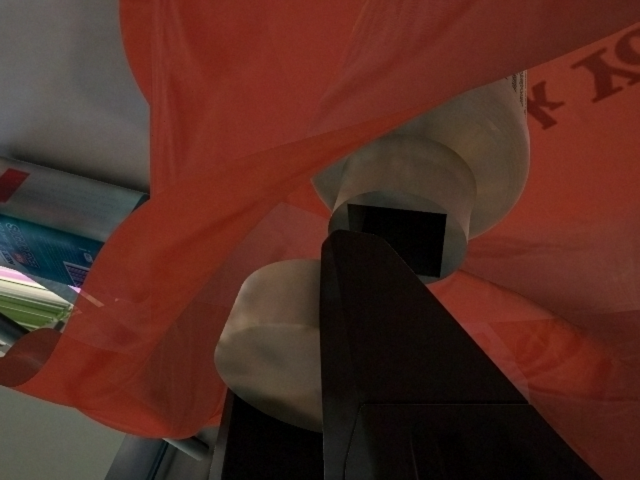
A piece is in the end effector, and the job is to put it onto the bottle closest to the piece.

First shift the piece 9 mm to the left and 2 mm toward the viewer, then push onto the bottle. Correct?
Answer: No. That move goes the wrong way. Shift the piece 9 mm to the right and 2 mm toward the viewer. Then guide it straight on.
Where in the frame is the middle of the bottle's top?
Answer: (395, 242)
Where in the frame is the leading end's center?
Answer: (332, 324)
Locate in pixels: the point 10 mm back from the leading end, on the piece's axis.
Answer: (320, 367)
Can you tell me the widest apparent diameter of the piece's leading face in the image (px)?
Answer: 198 px
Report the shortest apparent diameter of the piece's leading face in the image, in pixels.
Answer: 109 px
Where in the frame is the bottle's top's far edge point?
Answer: (383, 283)
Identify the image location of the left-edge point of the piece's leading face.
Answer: (238, 301)
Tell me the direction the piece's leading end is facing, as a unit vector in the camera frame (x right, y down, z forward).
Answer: [0.23, -0.72, 0.66]
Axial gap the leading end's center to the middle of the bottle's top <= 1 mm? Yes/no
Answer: no
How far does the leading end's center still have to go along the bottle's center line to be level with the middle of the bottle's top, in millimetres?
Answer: 23 mm
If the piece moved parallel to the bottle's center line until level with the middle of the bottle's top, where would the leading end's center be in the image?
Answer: (355, 239)
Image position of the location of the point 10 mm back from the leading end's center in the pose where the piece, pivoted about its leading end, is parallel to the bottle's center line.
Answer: (319, 368)
